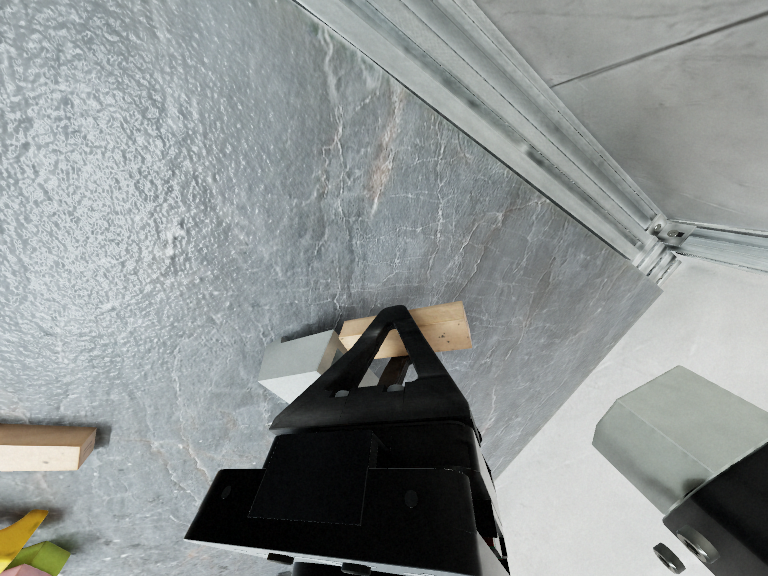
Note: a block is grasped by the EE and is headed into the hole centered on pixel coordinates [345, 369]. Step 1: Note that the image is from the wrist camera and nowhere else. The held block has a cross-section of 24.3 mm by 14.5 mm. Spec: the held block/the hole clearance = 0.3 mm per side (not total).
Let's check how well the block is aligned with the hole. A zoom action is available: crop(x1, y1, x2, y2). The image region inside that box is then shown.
crop(290, 220, 510, 440)
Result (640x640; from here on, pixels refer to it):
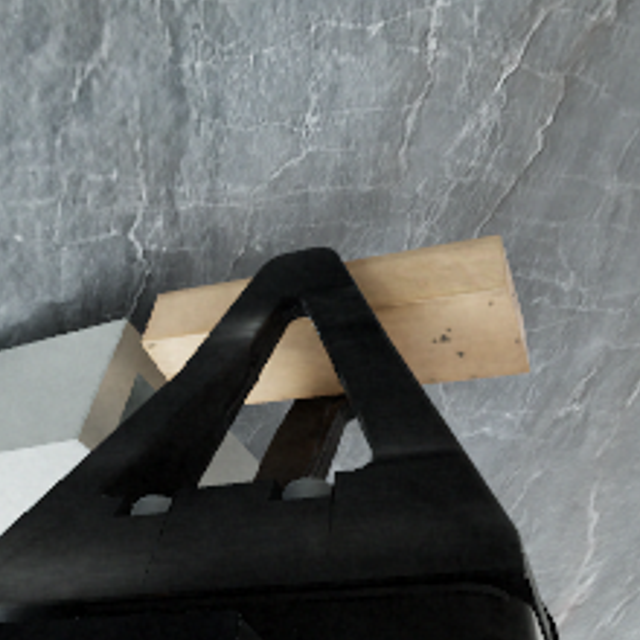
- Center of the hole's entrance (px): [160, 435]
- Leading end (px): [173, 352]
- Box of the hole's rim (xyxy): [114, 372, 199, 497]
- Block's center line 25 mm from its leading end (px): [274, 338]
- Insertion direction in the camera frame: [-0.86, 0.28, 0.43]
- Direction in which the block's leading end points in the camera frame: [-0.92, 0.20, 0.34]
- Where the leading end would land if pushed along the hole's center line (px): [163, 354]
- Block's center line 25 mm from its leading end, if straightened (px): [267, 331]
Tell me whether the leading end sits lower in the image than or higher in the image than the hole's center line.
Higher
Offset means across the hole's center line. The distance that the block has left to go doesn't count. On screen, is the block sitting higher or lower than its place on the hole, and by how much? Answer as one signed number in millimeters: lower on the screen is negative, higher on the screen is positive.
+17 mm
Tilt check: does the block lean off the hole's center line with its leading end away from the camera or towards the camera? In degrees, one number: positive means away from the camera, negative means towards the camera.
-6.6
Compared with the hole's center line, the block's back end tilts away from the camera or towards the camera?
Away
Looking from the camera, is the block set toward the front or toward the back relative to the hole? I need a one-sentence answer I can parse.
It is set toward the back.
